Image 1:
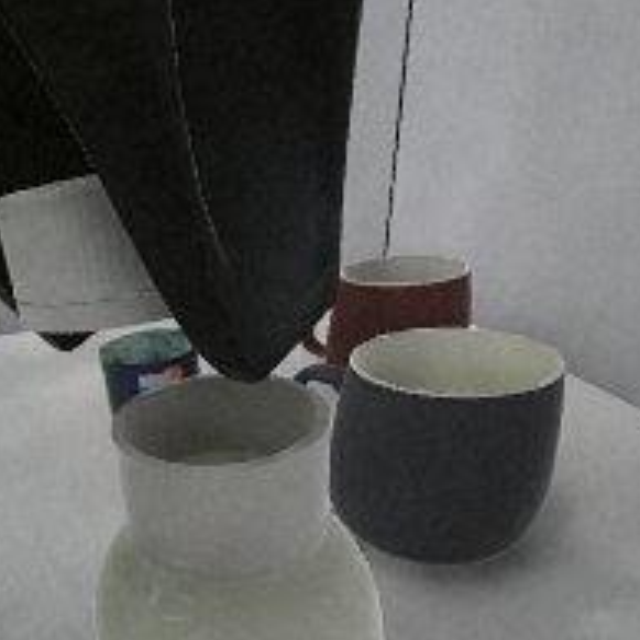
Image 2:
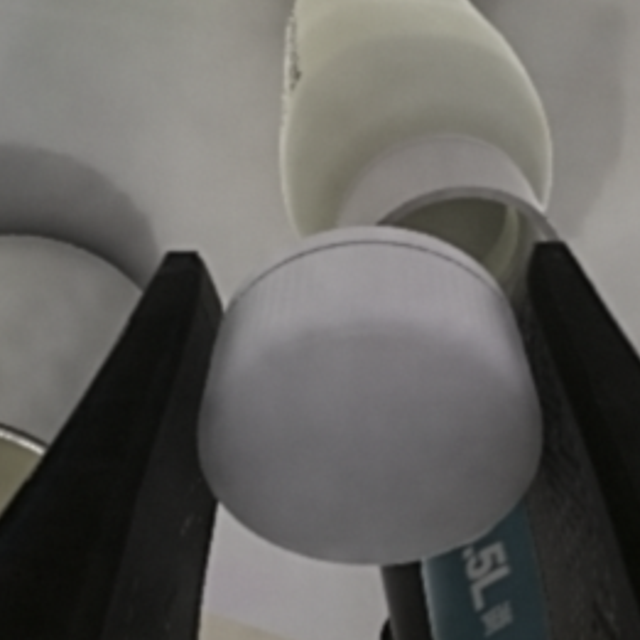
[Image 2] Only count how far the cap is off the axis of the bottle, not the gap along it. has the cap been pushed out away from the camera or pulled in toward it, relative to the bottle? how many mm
pulled in toward the camera, 3.6 mm
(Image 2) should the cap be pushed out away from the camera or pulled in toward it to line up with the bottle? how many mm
pushed out away from the camera, 3.6 mm
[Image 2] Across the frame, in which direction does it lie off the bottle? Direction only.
left
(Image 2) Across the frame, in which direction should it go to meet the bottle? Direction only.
right
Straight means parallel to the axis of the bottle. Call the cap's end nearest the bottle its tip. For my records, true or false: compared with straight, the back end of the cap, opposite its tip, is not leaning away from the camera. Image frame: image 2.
True
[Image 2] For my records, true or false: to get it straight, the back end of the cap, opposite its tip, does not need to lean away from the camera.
False
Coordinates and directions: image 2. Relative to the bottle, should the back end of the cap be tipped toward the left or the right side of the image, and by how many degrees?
Toward the right side, 4 degrees
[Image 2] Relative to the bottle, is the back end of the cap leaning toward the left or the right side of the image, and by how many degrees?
Toward the left side, 4 degrees
